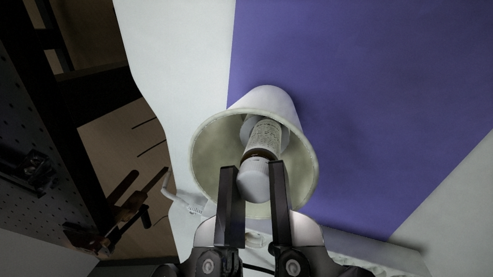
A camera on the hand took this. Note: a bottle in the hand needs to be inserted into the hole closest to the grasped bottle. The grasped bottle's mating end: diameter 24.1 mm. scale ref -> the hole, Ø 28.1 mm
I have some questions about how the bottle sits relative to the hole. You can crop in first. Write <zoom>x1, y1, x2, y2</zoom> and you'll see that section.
<zoom>180, 90, 330, 240</zoom>
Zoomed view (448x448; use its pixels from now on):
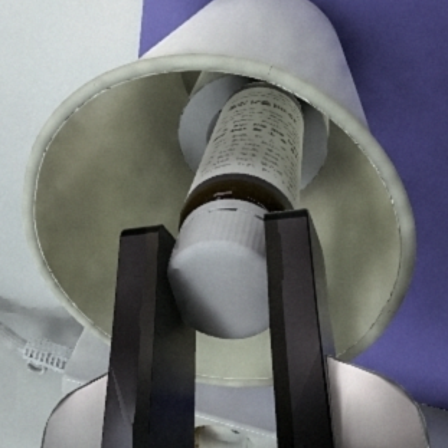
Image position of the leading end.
(262, 118)
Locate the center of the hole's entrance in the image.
(251, 142)
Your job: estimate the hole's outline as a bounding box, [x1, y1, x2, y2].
[206, 101, 296, 180]
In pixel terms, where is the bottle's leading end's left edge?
(223, 109)
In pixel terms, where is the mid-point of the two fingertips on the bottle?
(226, 240)
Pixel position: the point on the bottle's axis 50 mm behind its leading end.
(241, 205)
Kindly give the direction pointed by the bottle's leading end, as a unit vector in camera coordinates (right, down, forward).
[0.19, -0.42, 0.89]
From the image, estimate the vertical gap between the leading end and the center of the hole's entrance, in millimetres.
3.2 mm
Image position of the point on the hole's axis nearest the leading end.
(249, 147)
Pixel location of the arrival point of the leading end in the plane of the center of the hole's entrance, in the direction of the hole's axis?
(263, 113)
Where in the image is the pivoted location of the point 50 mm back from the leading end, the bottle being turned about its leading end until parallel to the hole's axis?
(238, 223)
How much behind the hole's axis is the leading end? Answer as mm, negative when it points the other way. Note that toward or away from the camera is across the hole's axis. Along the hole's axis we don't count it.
-10.6
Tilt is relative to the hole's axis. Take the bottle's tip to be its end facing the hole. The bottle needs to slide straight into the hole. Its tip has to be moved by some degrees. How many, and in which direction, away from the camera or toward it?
5.4 degrees, toward the camera.
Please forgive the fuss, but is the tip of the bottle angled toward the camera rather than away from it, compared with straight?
No
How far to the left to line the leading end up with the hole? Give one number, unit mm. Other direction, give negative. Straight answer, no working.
1.7
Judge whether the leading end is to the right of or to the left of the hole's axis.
right
